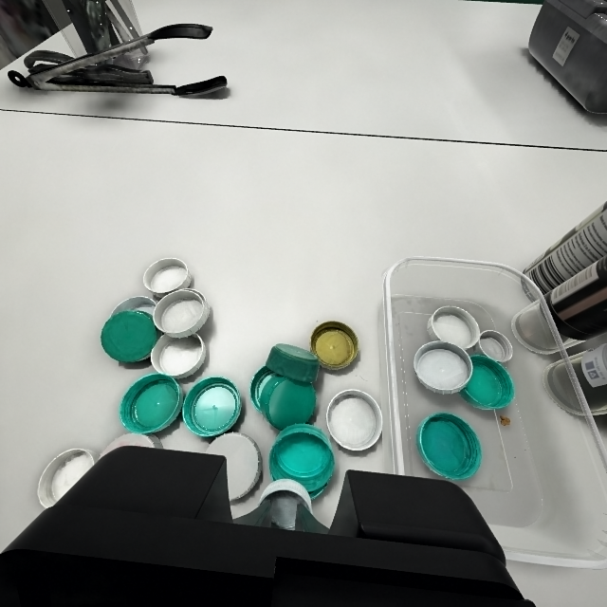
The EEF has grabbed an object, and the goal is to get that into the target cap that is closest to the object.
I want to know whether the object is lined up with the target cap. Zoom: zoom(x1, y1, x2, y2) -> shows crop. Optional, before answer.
zoom(220, 430, 360, 570)
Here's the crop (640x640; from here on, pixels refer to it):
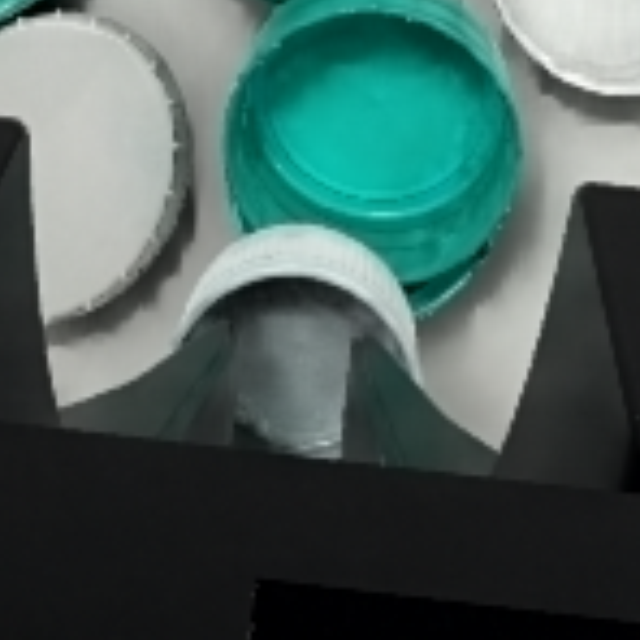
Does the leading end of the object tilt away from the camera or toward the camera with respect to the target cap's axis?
Away
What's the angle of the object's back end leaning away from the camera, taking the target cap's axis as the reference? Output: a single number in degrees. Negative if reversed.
-8
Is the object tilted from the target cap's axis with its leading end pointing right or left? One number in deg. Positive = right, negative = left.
0
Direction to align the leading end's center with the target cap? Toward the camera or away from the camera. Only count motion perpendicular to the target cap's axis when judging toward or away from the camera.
Toward
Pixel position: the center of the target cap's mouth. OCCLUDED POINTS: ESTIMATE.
(370, 150)
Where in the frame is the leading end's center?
(300, 332)
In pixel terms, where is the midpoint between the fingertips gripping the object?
(299, 367)
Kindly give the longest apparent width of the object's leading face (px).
235 px
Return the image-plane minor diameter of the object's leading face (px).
226 px
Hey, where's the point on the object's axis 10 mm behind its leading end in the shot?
(290, 402)
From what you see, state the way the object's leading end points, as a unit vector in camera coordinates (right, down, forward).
[0.04, 0.02, 1.00]
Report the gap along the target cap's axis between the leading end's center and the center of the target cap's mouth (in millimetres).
27.3 mm
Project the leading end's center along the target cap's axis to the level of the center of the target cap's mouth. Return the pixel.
(325, 160)
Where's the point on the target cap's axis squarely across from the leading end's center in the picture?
(354, 321)
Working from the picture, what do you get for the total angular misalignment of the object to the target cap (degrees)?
8 deg
